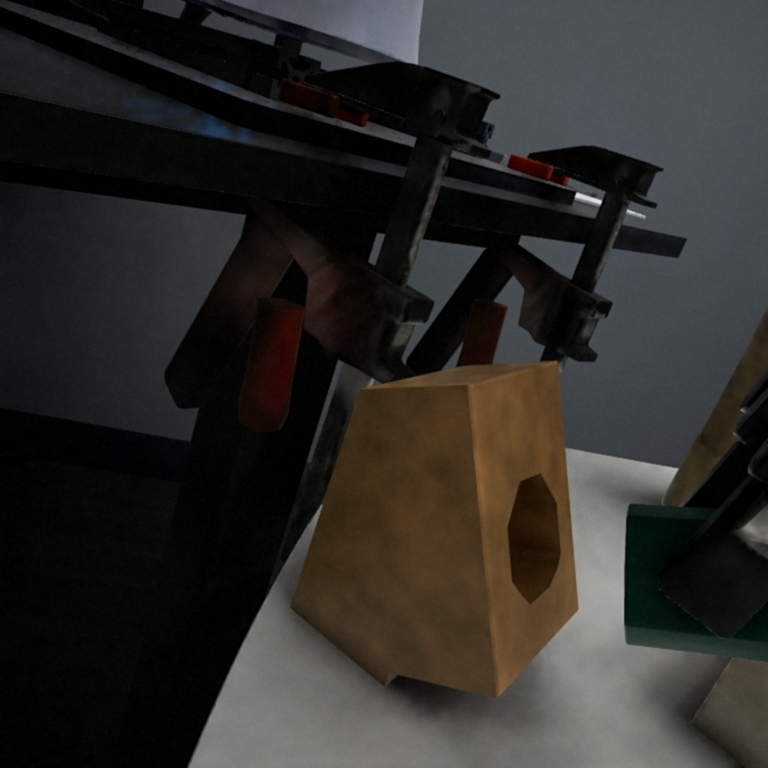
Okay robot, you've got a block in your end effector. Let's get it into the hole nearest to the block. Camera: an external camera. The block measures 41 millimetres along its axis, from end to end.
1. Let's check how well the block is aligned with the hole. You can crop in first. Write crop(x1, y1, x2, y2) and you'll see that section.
crop(418, 370, 768, 720)
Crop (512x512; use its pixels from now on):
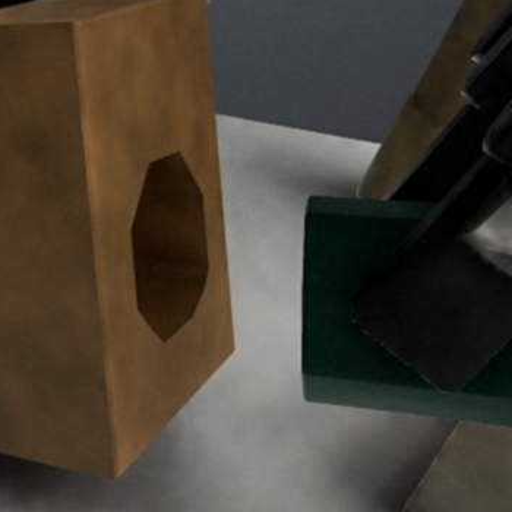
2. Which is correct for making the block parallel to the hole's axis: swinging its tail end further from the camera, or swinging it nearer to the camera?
Nearer
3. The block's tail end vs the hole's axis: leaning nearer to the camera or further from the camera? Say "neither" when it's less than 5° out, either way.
Further
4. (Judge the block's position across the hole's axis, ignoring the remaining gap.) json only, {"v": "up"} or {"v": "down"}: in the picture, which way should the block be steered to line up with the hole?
{"v": "up"}
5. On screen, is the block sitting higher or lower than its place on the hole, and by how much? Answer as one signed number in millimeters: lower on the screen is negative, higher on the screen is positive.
-8 mm
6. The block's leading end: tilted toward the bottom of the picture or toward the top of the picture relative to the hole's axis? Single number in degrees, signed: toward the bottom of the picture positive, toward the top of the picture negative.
+1
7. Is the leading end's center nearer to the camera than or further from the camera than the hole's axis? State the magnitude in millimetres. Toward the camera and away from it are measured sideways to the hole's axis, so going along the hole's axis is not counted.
0 mm
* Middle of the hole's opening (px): (173, 244)
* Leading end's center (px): (303, 294)
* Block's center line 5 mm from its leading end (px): (329, 296)
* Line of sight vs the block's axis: 87°
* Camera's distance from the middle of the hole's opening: 24.4 cm
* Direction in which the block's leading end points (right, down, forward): [-0.93, 0.00, 0.36]
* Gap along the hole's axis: 29 mm
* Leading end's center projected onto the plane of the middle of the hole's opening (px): (170, 279)
